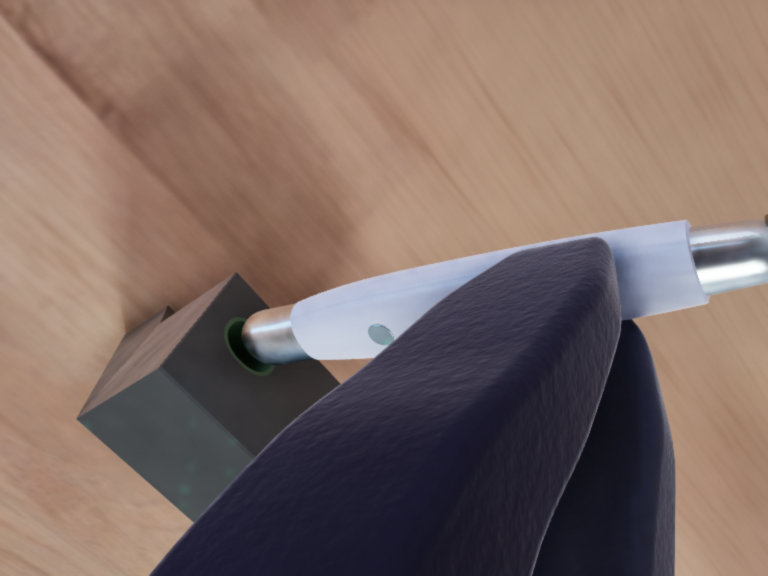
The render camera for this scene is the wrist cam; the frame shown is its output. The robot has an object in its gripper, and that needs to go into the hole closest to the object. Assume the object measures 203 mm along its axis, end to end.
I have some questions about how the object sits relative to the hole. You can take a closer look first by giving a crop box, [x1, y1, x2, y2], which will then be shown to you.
[170, 170, 470, 470]
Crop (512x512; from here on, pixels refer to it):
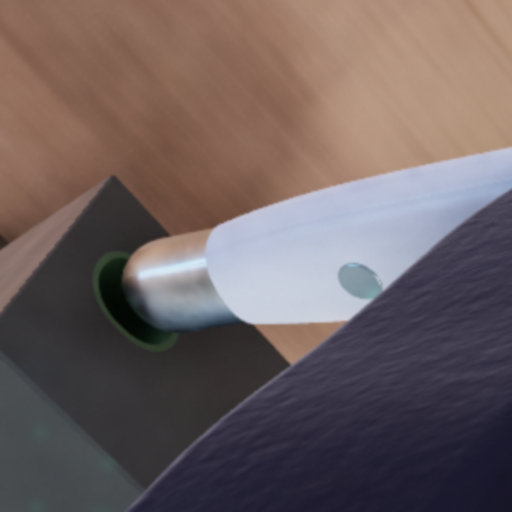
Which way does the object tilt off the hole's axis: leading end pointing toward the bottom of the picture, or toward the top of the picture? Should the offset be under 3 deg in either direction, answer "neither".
up
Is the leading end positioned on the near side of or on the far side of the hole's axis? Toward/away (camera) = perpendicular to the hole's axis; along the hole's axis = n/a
near side
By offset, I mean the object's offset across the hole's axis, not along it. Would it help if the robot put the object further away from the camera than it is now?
Yes
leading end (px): (135, 292)
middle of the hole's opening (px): (137, 301)
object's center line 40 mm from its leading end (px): (395, 242)
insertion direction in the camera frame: [-0.75, 0.42, 0.52]
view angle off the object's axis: 45 deg
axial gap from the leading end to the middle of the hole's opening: 8 mm
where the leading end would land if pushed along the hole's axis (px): (98, 314)
